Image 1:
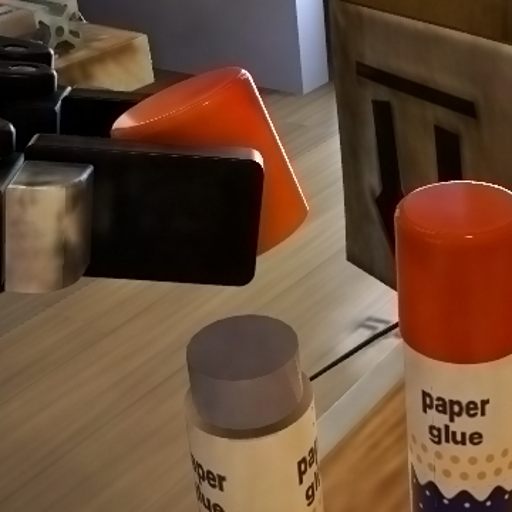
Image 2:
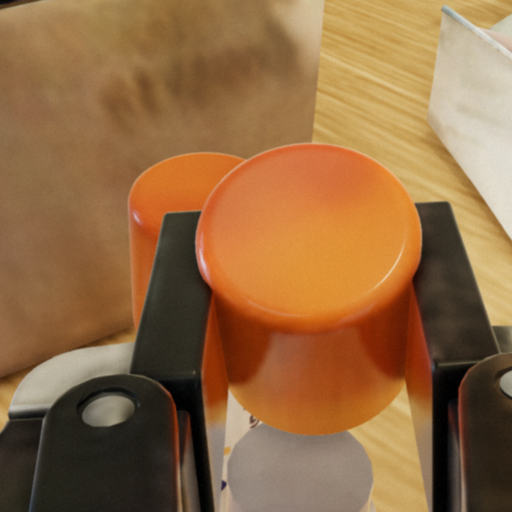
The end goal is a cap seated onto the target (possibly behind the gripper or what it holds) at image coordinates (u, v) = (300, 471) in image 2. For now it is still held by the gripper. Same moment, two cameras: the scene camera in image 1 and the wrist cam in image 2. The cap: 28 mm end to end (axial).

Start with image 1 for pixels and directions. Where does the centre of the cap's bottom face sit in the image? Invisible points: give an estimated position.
(240, 236)
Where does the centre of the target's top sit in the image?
(242, 345)
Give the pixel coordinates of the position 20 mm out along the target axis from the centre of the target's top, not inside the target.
(230, 252)
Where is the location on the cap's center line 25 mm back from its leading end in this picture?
(183, 112)
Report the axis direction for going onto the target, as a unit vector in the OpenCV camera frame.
[0.09, 0.92, 0.37]
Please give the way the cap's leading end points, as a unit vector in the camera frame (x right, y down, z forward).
[0.38, 0.88, 0.27]
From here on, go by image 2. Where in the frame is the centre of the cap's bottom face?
(316, 342)
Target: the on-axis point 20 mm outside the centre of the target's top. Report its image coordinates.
(307, 372)
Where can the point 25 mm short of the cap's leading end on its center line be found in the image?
(310, 239)
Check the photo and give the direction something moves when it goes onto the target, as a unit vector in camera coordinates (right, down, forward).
[-0.07, 0.83, 0.55]
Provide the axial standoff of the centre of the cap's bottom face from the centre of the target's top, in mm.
23.5 mm
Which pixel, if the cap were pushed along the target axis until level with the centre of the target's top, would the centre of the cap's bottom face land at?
(306, 459)
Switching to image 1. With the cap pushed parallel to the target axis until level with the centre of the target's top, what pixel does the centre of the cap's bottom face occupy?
(253, 347)
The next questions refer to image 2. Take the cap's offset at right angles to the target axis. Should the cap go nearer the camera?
Yes
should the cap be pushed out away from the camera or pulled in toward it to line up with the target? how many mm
pulled in toward the camera, 2.2 mm
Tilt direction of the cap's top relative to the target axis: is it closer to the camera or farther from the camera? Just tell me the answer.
closer
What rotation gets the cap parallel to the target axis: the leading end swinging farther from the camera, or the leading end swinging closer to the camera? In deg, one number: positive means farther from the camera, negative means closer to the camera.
-17.8
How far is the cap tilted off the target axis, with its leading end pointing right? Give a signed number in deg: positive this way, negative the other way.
3.8
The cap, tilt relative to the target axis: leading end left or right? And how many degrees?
right, 3.8°
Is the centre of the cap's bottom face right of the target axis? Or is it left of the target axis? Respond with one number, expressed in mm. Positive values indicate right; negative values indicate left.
0.8
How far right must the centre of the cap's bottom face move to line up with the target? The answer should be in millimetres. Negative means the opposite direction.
-0.8
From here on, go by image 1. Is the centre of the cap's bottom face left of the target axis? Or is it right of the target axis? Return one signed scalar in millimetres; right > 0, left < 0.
2.1
